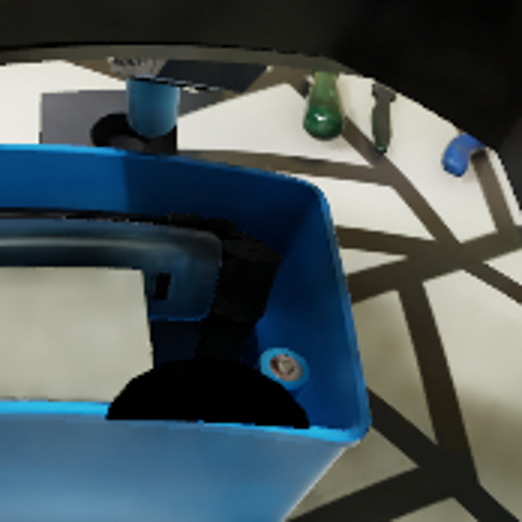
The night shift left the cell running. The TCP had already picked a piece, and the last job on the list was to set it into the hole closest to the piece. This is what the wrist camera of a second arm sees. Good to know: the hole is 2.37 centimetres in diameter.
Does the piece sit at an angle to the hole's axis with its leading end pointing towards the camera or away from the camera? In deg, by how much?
3.8° away
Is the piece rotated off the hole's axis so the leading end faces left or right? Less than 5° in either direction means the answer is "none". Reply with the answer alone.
none
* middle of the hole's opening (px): (120, 134)
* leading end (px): (152, 118)
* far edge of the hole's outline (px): (121, 112)
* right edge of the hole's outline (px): (151, 134)
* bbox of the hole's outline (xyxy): [90, 112, 151, 156]
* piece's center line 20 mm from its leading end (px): (152, 96)
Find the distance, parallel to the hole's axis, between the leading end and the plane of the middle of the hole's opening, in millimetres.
Can't tell exactly at this size: probably 0 to 34 mm. A closer look would help.
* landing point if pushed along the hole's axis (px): (151, 133)
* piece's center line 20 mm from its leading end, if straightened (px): (153, 94)
